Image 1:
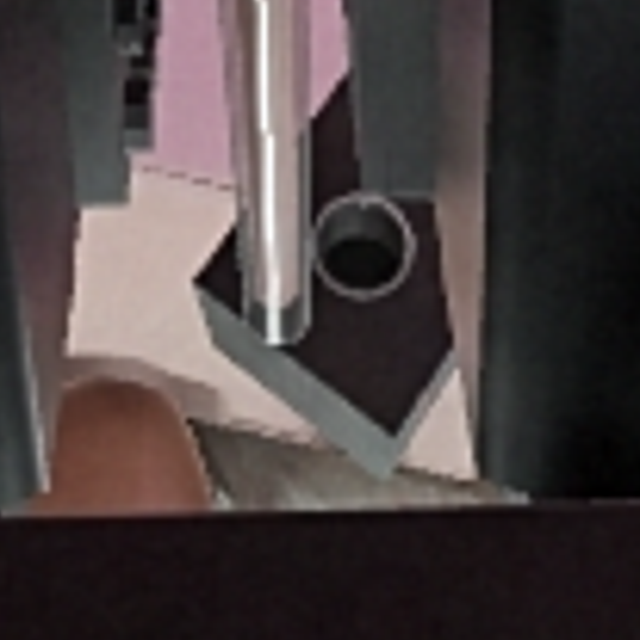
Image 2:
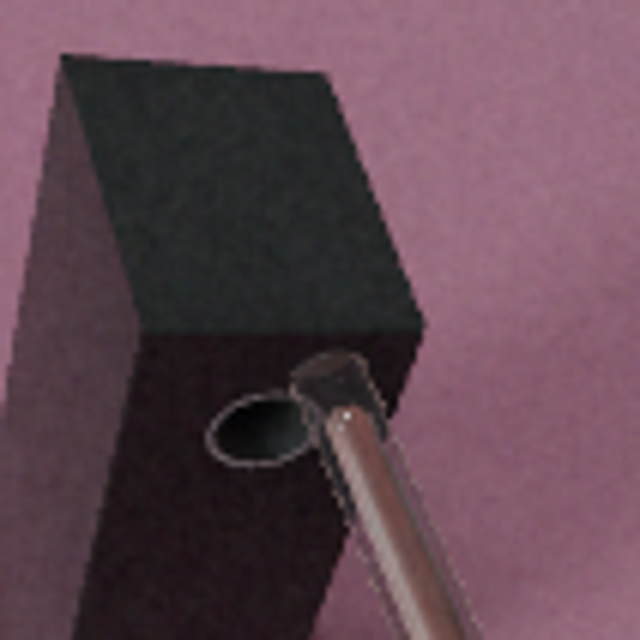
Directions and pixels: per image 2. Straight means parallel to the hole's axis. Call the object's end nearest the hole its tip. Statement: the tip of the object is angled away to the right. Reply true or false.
false
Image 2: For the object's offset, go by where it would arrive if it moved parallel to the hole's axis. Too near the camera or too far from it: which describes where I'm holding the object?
Too near the camera.
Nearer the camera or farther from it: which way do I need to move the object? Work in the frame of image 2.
Farther from it.
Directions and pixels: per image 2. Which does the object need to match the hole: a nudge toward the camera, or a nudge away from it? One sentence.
It needs a nudge away from the camera.
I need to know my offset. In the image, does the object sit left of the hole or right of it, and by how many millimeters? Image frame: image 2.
Right of it, 7.0 mm
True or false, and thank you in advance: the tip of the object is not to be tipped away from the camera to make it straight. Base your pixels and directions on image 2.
False
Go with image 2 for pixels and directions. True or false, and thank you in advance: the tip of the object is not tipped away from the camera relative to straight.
True
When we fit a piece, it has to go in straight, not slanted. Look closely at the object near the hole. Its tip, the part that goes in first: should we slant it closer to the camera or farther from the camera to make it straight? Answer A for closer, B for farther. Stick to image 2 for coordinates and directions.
B
